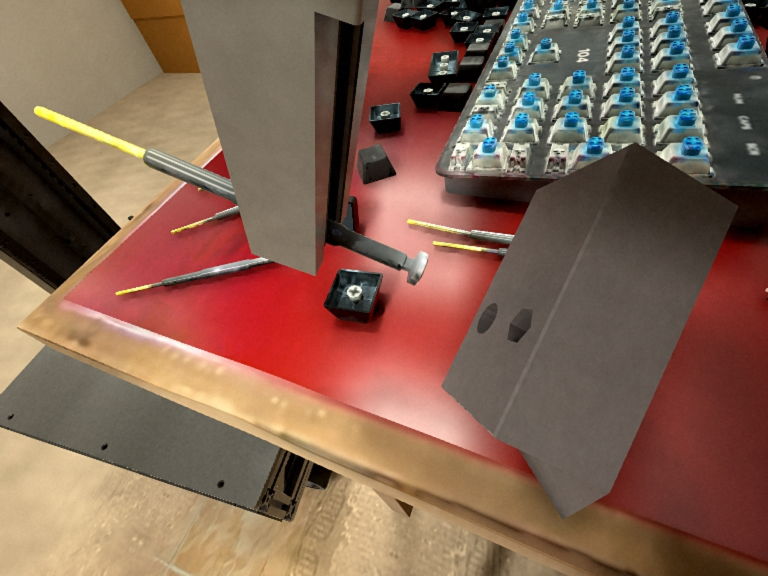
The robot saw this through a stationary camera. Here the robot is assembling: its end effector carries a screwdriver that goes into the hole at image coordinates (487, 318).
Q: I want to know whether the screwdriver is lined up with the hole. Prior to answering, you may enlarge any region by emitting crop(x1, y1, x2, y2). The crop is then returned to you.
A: crop(250, 150, 570, 470)
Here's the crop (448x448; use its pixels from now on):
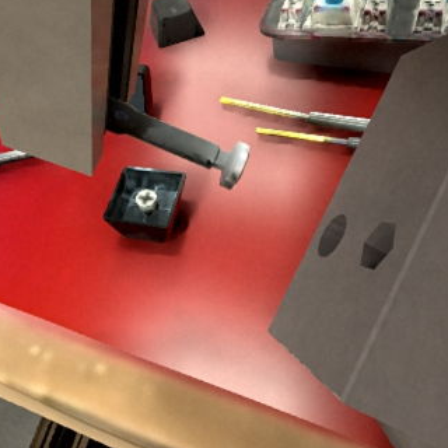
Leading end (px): x=241, y=168
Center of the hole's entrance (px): x=332, y=235
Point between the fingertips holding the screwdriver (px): x=72, y=110
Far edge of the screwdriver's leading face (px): x=238, y=167
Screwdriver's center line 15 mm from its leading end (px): x=146, y=129
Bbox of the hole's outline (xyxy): [318, 213, 346, 257]
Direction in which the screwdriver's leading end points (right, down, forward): [0.92, 0.38, 0.07]
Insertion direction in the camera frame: [0.88, 0.45, 0.12]
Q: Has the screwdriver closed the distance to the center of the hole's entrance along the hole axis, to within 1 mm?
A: No
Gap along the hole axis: 19.3 mm
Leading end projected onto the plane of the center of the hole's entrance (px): x=353, y=227
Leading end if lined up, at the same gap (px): x=227, y=181
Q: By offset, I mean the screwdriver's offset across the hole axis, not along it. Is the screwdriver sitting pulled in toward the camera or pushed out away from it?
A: Pulled in toward the camera, 5.4 mm.
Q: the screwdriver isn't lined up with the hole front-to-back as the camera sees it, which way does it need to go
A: back, away from the camera
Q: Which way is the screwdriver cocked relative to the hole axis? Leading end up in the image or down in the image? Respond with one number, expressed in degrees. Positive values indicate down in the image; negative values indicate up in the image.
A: -5
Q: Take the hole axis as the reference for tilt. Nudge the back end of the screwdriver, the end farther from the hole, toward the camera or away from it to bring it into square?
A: Toward the camera
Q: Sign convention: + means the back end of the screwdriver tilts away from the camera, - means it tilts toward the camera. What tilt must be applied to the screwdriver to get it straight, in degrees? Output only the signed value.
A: -2
